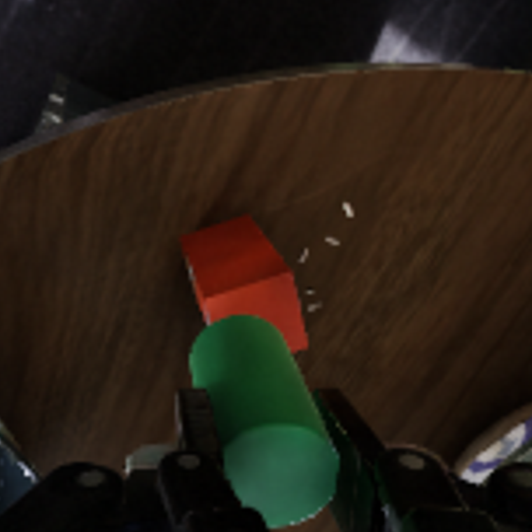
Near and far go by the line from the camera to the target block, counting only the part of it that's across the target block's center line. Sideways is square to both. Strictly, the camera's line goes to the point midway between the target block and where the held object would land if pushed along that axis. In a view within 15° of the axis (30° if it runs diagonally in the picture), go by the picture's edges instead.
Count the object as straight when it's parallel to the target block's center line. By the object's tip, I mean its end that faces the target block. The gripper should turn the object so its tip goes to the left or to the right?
So the tip goes to the left.
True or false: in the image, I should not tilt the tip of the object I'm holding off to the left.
False
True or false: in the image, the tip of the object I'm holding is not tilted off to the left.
True
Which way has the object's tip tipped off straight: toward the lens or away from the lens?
Away from the lens, by 3°.
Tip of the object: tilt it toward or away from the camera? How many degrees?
Toward, 3°
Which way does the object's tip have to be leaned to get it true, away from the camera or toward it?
Toward
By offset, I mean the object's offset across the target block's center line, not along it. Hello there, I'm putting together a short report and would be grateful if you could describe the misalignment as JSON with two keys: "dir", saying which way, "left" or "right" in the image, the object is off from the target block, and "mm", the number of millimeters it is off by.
{"dir": "left", "mm": 10}
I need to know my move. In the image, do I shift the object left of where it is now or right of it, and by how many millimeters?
Right of it, 10 mm
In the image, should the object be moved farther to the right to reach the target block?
Yes
